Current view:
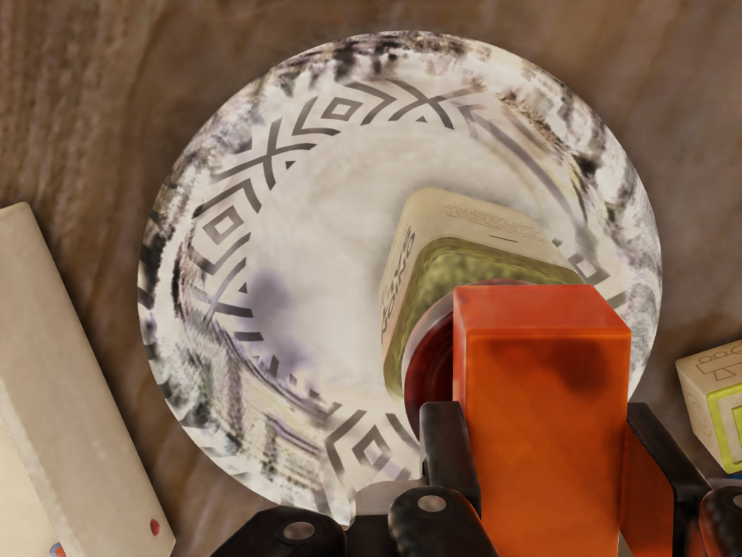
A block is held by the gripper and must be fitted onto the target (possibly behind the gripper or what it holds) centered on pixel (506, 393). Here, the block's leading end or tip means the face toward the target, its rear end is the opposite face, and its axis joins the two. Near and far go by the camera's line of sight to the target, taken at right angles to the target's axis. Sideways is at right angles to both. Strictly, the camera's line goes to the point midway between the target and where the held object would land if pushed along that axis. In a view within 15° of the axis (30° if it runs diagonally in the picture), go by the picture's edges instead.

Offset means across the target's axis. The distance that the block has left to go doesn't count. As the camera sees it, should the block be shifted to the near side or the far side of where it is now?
the near side
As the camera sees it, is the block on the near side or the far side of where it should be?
the far side
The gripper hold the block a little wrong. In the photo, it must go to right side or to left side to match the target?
Left side
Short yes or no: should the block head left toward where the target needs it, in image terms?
Yes
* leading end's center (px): (519, 418)
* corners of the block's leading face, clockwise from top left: (453, 284), (593, 282), (580, 542), (451, 543)
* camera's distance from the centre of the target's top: 19.0 cm
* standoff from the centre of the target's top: 1.3 mm
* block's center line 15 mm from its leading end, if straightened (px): (531, 451)
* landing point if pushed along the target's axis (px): (518, 416)
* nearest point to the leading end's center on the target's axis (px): (507, 395)
